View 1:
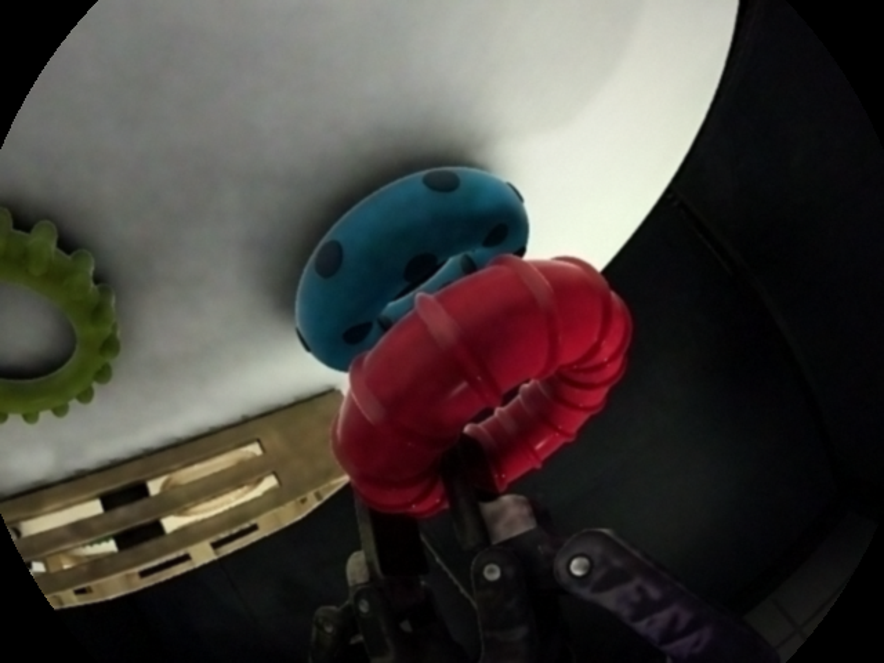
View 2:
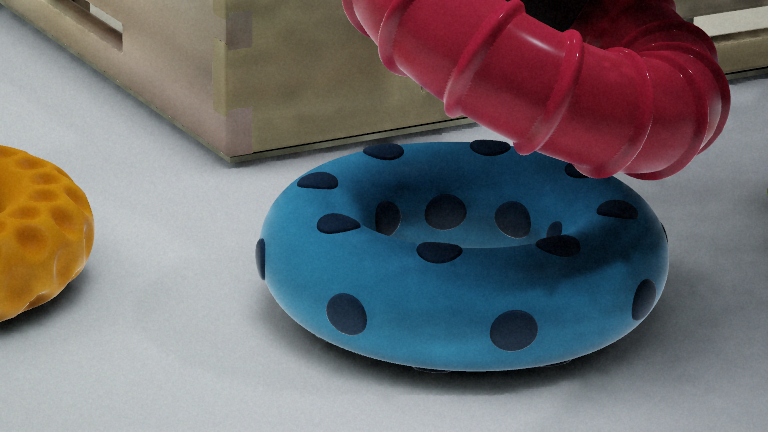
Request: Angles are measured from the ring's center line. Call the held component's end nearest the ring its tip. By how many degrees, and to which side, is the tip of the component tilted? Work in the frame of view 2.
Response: 25° to the left

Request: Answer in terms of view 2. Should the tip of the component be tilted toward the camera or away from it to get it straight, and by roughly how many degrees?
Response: Toward the camera, 3°

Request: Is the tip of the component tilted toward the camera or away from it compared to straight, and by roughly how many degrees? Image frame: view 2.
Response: Away from the camera, 3°

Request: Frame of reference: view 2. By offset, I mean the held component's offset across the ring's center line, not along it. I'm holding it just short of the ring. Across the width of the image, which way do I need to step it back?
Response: To the left.

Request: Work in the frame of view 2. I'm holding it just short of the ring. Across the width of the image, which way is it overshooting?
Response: To the right.

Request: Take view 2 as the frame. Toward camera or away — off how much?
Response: 3.4 mm away from the camera.

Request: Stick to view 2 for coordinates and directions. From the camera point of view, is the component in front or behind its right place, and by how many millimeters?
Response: Behind, 3.4 mm
